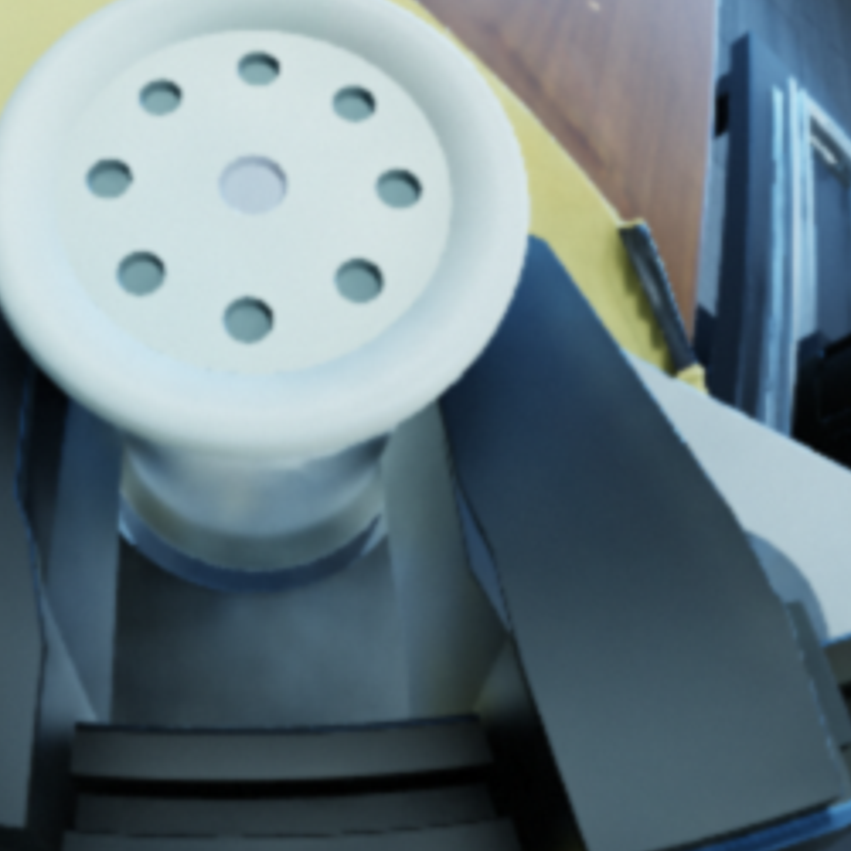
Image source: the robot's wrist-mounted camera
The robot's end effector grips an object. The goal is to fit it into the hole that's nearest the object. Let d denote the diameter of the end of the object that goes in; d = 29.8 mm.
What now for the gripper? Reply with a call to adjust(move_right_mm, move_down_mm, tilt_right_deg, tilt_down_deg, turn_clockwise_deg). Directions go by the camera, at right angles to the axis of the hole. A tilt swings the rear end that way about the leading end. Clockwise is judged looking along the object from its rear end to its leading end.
adjust(-0.3, 0.3, 1, 2, 0)
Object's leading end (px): [256, 424]
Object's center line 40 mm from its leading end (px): [253, 250]
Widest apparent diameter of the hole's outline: 336 px
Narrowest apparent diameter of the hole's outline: 314 px
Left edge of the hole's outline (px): [85, 419]
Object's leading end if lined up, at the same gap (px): [253, 426]
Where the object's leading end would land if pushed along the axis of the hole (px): [255, 426]
